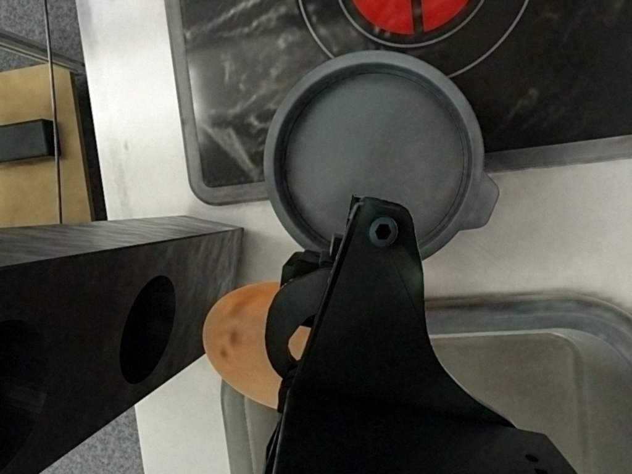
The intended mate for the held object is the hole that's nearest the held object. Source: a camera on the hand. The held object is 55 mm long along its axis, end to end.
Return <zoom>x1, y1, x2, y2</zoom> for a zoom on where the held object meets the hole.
<zoom>40, 174, 340, 474</zoom>
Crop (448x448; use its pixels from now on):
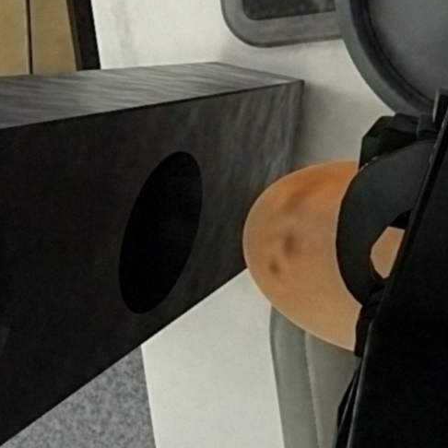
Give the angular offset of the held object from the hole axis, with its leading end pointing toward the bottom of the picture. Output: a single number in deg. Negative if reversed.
-1
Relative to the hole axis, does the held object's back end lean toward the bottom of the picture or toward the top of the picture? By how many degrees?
1 degree down
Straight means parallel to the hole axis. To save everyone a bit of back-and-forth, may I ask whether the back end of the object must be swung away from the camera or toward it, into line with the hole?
Toward
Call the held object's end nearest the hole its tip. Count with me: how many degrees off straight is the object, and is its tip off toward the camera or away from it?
6 degrees, toward the camera.
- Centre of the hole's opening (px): (164, 231)
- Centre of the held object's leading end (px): (247, 222)
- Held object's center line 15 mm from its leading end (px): (318, 241)
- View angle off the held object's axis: 76 degrees
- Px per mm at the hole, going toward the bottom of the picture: 5.1
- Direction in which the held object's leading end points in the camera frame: [-0.97, -0.24, 0.08]
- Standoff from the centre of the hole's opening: 16.5 mm
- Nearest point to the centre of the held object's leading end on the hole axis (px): (239, 250)
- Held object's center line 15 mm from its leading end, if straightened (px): (317, 240)
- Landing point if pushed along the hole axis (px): (172, 204)
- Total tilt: 6 degrees
